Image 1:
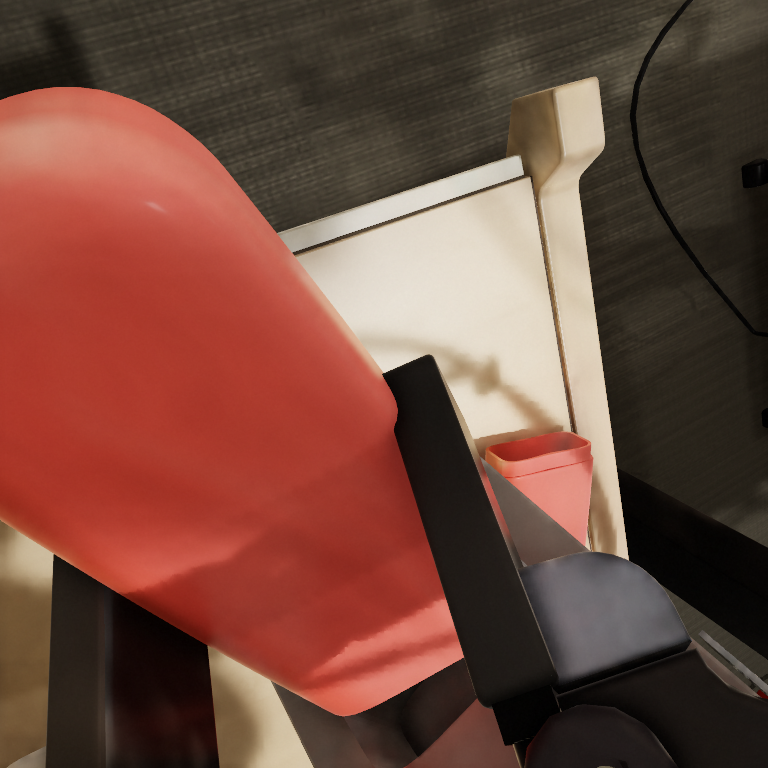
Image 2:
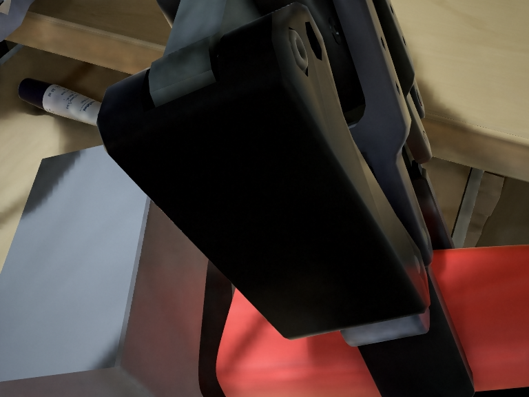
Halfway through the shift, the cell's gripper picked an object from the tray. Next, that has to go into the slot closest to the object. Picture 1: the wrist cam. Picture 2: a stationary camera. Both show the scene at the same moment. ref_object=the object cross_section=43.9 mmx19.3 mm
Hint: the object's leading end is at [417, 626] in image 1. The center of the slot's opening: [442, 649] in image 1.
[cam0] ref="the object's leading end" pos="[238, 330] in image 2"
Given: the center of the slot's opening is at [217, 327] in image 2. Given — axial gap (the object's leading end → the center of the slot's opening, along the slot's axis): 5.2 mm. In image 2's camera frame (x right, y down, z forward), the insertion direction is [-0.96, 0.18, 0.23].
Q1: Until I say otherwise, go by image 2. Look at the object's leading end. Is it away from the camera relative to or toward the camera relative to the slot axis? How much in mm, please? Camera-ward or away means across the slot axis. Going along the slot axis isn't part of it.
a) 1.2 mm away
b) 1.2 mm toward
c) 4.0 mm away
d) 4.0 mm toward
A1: c
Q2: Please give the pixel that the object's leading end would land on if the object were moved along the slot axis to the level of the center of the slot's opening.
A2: [222, 333]
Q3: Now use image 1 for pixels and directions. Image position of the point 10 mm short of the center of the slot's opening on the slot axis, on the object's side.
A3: [421, 635]
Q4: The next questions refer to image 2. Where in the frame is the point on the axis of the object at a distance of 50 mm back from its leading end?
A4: [408, 318]
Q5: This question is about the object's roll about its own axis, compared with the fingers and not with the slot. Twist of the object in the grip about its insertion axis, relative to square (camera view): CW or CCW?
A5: CCW
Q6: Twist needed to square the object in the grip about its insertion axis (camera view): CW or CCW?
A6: CW
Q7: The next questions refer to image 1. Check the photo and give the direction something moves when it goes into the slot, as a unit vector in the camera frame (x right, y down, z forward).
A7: [0.44, 0.56, 0.71]
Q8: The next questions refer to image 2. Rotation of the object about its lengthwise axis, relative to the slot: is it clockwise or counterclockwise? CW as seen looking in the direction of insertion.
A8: clockwise
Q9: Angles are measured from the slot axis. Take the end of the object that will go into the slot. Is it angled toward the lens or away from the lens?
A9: Away from the lens
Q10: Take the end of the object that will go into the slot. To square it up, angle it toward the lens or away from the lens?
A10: Toward the lens
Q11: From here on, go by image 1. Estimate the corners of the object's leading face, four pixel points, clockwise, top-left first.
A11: [308, 636], [491, 531], [540, 615], [334, 731]
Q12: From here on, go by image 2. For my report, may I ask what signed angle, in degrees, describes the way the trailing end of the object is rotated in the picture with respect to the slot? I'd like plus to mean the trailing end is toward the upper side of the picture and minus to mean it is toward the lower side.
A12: -3°
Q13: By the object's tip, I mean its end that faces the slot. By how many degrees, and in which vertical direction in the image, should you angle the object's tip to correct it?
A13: 3° down
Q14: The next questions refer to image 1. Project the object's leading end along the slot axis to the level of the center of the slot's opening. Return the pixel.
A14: [427, 633]
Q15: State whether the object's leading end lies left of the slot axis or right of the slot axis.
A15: left
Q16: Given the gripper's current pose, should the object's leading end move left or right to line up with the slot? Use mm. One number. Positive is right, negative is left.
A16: 2.9
